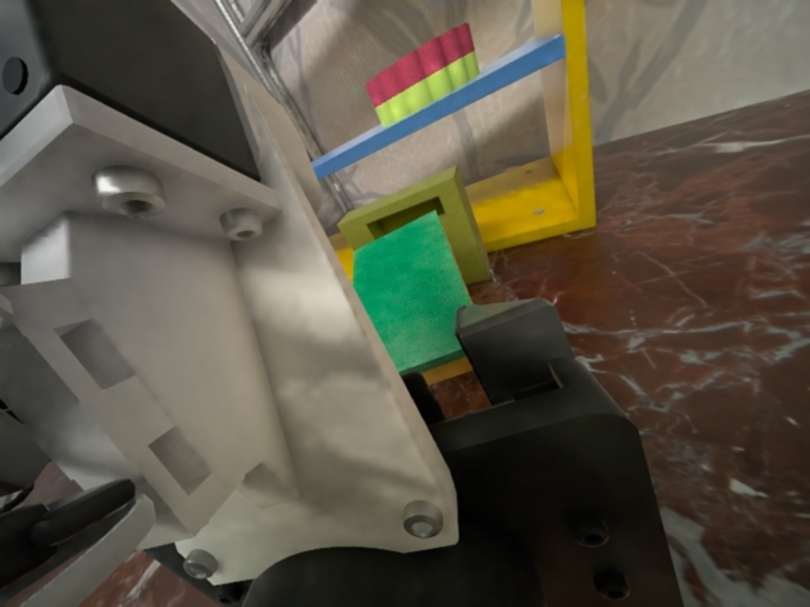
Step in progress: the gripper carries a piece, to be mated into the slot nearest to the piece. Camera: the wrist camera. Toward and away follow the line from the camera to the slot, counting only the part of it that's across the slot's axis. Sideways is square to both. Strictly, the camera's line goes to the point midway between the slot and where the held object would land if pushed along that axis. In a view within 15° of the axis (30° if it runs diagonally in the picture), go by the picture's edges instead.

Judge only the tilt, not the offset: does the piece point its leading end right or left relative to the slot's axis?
Left

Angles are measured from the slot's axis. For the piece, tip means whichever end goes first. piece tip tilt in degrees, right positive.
-19

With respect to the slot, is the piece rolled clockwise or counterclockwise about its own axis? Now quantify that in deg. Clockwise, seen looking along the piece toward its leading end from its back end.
0°

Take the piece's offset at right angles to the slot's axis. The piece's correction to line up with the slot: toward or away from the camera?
Away

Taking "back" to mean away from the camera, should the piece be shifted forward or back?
back

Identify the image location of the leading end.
(399, 241)

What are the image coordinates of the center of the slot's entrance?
(405, 222)

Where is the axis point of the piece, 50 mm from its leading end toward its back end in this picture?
(407, 284)

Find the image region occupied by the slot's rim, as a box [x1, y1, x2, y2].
[365, 195, 448, 245]

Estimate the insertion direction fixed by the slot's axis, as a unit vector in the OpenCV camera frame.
[0.22, -0.65, 0.72]

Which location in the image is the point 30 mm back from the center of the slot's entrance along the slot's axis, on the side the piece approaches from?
(397, 239)

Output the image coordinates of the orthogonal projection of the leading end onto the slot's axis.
(396, 241)

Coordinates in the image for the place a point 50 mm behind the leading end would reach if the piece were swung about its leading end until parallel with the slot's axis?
(380, 280)

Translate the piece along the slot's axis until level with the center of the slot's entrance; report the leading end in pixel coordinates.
(408, 222)
